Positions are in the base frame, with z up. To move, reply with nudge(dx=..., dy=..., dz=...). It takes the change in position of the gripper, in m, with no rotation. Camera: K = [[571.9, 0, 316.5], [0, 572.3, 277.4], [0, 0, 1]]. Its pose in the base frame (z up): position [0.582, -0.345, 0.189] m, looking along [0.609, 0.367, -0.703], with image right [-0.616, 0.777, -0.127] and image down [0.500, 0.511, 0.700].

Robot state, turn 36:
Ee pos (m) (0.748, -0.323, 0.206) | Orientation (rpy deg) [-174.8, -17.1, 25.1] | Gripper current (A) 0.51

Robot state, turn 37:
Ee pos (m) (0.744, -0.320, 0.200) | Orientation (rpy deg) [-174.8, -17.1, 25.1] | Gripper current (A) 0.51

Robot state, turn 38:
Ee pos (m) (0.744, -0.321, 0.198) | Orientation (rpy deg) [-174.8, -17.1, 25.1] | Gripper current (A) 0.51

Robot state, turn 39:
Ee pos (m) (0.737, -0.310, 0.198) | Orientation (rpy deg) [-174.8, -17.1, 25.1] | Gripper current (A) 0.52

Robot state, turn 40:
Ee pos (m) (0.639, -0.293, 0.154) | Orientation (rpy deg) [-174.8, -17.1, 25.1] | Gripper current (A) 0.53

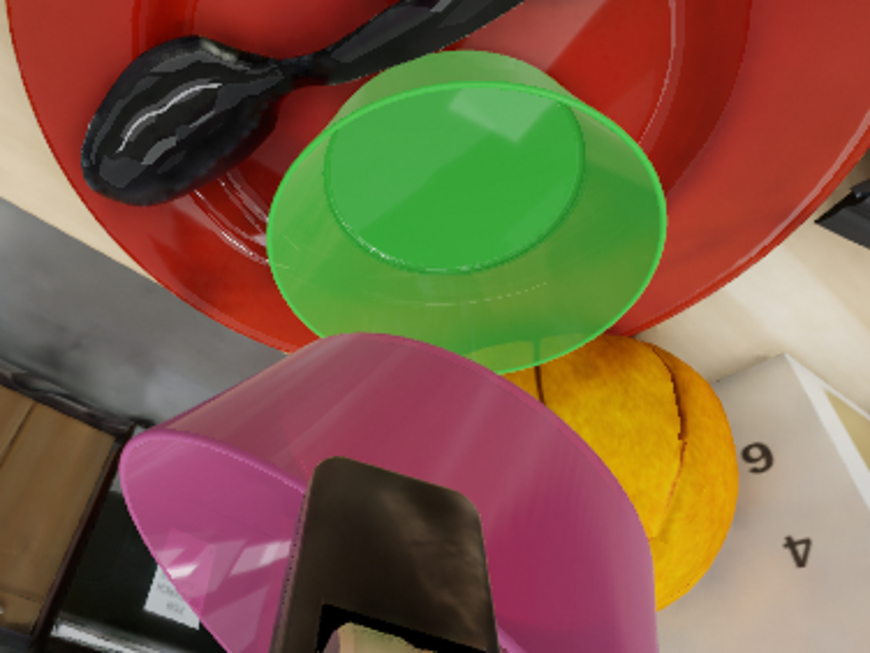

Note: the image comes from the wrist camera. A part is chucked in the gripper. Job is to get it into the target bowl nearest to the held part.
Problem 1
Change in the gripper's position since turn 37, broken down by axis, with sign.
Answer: (-0.105, 0.027, -0.046)
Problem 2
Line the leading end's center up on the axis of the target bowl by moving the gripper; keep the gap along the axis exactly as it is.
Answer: nudge(dx=-0.014, dy=-0.006, dz=0.000)
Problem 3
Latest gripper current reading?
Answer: 0.53 A
